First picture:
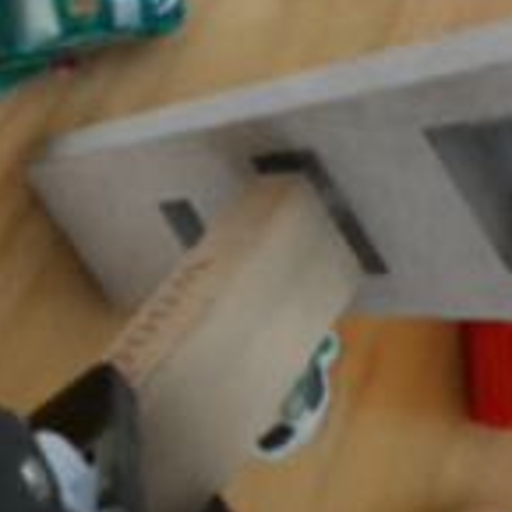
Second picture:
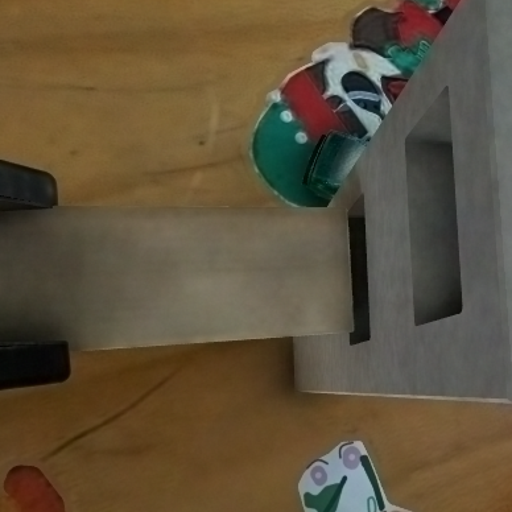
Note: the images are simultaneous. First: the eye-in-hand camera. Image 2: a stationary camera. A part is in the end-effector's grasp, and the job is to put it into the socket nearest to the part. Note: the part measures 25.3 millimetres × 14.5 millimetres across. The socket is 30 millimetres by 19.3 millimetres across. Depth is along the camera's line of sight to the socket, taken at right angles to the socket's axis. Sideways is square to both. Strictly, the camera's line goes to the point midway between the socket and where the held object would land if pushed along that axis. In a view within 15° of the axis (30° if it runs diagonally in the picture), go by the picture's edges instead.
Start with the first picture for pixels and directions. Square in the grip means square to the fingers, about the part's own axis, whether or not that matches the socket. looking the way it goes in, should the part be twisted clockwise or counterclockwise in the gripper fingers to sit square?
counterclockwise
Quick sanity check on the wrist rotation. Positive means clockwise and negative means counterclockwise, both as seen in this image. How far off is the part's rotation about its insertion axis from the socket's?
5°
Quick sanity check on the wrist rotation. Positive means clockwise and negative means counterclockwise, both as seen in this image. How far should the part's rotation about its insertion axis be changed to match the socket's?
-5°
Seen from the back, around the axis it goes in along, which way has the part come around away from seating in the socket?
Clockwise
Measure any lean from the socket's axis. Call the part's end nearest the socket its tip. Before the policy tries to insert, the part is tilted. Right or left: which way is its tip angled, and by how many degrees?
Left, 3 degrees
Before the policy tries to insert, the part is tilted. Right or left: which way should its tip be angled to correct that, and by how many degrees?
Right, 3 degrees
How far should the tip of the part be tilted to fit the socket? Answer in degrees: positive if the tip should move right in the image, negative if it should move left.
+3°
